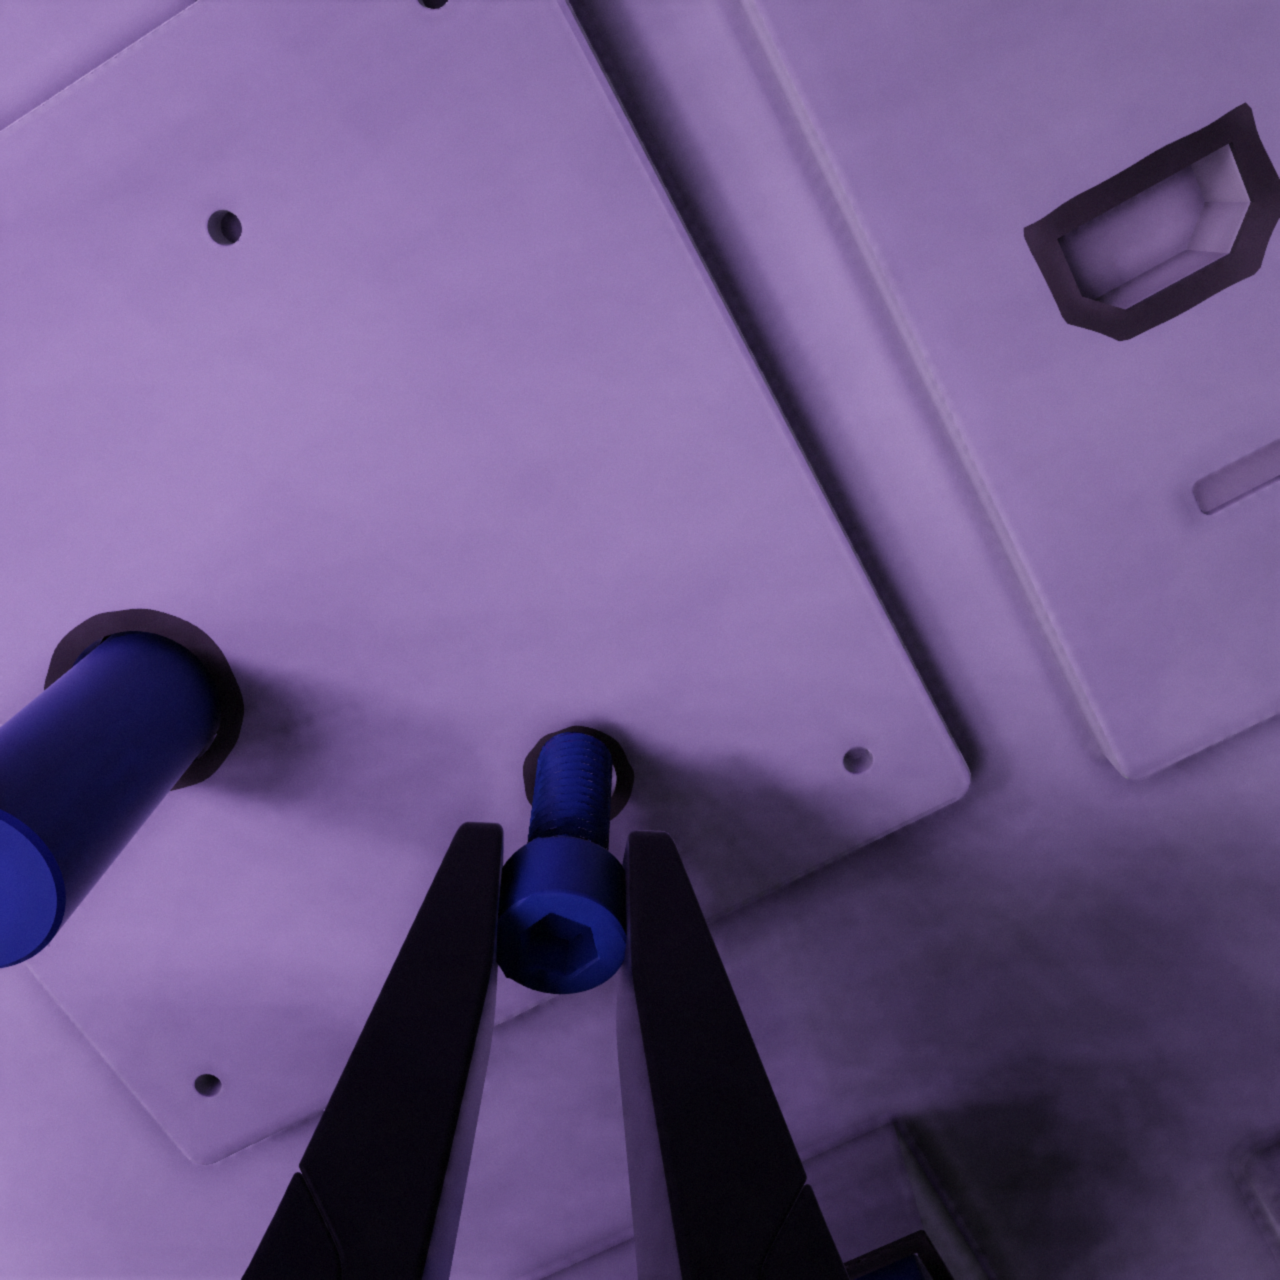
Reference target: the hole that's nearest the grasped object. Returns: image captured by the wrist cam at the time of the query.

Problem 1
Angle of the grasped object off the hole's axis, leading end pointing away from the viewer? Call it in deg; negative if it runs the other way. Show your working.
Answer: Leading end at [575, 758]
20 mm back along its center line: [564, 880]
If it were straight, that would be at [566, 846]
The difference has a component of 35.5 px away from the viewer
At about 9.31 px/mm, that's 35.5 / 9.31 = 3.8 mm
Its rear end leans asin(3.8 / 20) = 11° that way, so its leading end points toward the viewer
Answer: -11
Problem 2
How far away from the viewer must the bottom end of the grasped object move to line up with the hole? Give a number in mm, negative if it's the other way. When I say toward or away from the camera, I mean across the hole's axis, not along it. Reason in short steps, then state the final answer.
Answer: Leading end at [575, 758], hole at [577, 779]
Gap along the axis ≈ 4.4 mm
Pushed straight in, it lands at [577, 742]
Its miss has a component of 36.3 px toward the viewer
Scale that way ≈ 8.05 px/mm
Offset = 36.3 / 8.05 = 4.5 mm
Answer: 4.5
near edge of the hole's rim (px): [581, 743]
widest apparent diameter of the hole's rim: 77 px
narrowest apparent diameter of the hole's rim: 70 px
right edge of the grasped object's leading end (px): [612, 762]
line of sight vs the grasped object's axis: 36 deg
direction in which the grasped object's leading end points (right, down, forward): [0.01, -0.50, 0.87]
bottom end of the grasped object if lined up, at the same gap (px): [576, 796]
